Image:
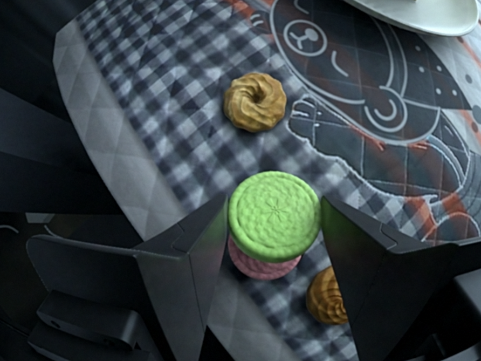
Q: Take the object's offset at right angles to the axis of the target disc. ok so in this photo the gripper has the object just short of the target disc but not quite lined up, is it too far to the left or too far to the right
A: too far to the right
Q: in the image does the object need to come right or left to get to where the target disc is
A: left
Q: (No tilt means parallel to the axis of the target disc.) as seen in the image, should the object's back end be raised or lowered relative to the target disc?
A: it should be lowered.
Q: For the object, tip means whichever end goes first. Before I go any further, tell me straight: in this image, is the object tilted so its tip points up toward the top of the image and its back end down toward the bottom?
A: No
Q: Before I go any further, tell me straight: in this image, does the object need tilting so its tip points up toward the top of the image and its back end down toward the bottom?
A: Yes
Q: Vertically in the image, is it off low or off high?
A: High
